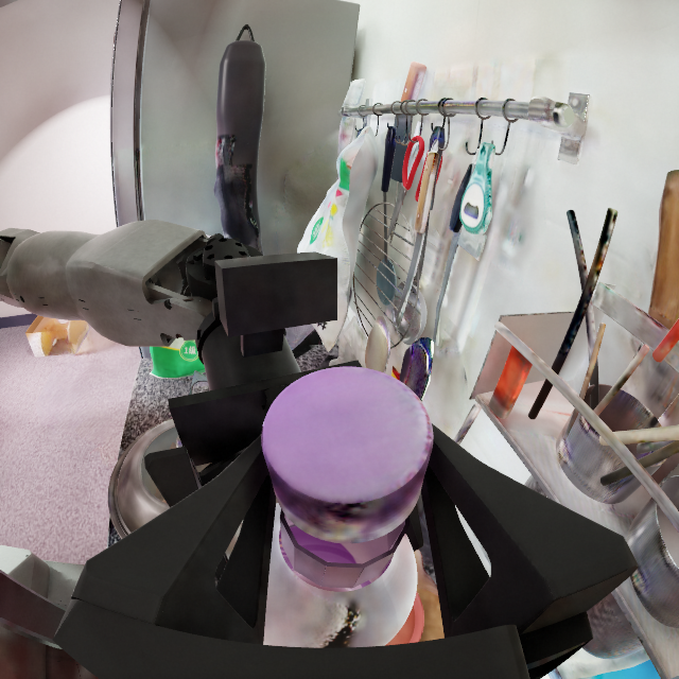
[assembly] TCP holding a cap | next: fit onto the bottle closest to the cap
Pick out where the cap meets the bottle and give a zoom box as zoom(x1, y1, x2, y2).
zoom(250, 340, 530, 620)
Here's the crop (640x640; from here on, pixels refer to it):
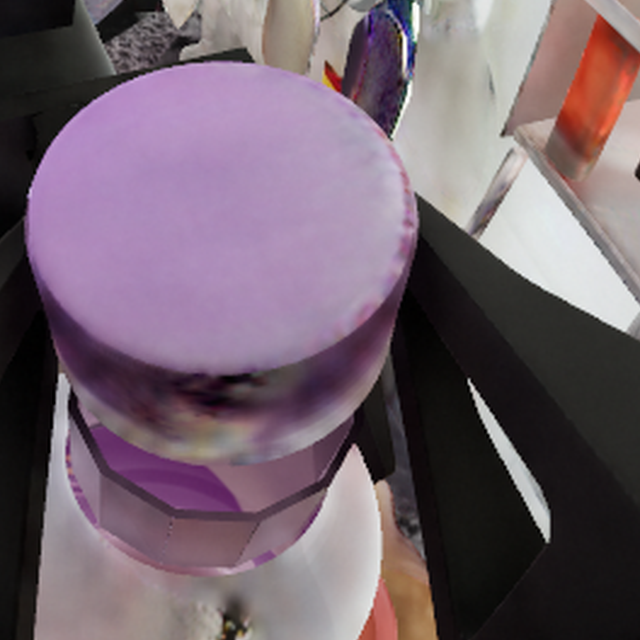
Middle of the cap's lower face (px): (222, 306)
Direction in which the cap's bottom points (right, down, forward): [0.02, 0.77, 0.64]
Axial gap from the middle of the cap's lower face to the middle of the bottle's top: 6 mm
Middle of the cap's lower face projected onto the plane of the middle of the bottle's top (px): (217, 328)
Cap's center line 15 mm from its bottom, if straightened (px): (236, 243)

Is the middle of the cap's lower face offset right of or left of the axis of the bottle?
Left

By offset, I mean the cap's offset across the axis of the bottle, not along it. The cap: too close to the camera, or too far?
Too far

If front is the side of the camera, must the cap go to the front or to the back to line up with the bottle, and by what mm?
To the front, 10 mm.

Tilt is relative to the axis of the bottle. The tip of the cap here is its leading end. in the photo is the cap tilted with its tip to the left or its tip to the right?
right

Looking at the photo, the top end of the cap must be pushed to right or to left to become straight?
right

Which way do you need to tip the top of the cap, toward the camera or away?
away

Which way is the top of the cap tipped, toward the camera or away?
toward
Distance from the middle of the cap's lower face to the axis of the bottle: 10 mm
